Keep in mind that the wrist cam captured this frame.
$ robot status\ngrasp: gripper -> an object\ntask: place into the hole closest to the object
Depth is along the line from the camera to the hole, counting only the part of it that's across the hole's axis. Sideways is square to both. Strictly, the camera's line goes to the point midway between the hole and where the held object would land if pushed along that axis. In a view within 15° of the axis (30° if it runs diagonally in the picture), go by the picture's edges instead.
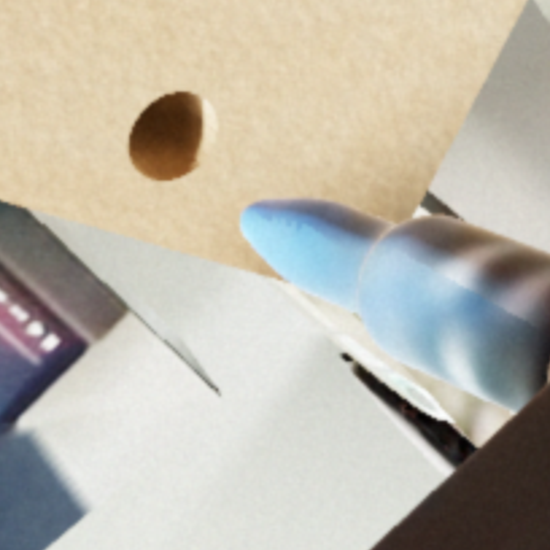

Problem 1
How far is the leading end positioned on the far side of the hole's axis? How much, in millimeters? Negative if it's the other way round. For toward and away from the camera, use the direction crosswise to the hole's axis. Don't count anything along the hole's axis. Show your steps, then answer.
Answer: Leading end at [250, 217], hole at [173, 136]
Gap along the axis ≈ 15.4 mm
Pushed straight in, it lands at [133, 115]
Its miss has a component of 43.8 px toward the camera
Scale that way ≈ 12.36 px/mm
Offset = 43.8 / 12.36 = 3.5 mm
Answer: -3.5
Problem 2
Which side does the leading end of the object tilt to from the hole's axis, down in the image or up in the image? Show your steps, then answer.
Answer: Leading end at [250, 217]
20 mm back along its center line: [467, 305]
If it were straight, that would be at [433, 376]
The difference has a component of 76.1 px up in the image
At about 18.94 px/mm, that's 76.1 / 18.94 = 4.0 mm
Its back end leans asin(4.0 / 20) = 12° that way, so its leading end points down in the image
Answer: Down
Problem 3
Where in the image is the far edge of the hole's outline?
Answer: [202, 162]
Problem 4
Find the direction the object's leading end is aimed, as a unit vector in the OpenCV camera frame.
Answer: [-0.70, -0.17, 0.70]
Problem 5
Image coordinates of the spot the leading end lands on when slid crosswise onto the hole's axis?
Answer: [291, 237]
